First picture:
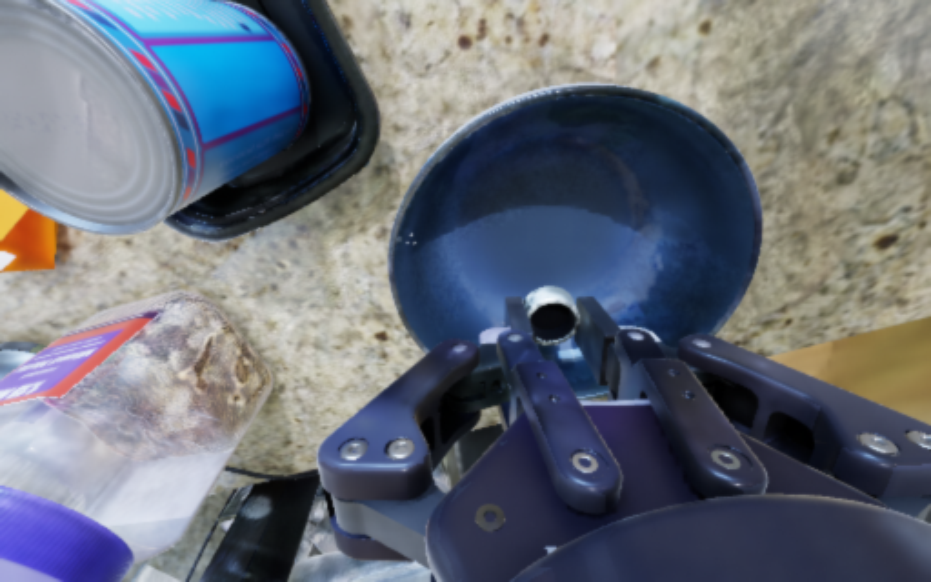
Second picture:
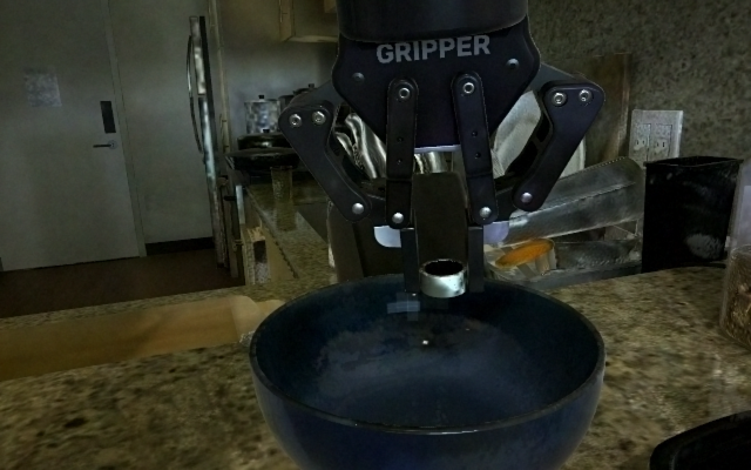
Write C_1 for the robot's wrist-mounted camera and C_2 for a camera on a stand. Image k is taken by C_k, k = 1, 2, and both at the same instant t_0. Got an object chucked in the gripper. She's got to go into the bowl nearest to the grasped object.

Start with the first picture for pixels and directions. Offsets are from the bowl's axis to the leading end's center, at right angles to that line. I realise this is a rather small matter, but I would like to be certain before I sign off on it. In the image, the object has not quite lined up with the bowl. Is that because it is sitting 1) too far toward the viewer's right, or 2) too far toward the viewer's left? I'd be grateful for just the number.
2
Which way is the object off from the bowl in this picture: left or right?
left
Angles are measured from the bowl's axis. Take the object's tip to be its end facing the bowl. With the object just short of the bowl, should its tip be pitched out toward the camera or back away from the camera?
Out toward the camera
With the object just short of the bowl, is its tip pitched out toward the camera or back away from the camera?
Back away from the camera
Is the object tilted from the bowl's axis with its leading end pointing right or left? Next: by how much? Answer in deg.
left, 4°
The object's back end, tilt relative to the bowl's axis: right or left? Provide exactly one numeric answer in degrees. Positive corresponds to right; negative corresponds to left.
4
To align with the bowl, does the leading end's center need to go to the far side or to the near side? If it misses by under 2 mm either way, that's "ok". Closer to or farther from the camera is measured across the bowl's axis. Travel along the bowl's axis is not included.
far side
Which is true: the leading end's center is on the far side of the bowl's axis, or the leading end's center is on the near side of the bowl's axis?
near side
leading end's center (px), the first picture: [547, 309]
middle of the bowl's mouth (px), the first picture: [564, 286]
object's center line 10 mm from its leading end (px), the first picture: [551, 321]
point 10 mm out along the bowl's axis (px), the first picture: [567, 298]
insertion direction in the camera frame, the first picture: [0.05, -0.56, 0.82]
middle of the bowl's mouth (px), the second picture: [422, 327]
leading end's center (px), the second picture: [444, 287]
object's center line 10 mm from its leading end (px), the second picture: [443, 269]
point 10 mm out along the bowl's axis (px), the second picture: [421, 309]
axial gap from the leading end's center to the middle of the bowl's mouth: 2.33 cm
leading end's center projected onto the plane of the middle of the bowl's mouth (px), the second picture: [444, 329]
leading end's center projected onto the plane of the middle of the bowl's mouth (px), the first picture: [541, 281]
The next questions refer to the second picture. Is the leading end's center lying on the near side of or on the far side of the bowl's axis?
near side
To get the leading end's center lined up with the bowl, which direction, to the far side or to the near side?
far side
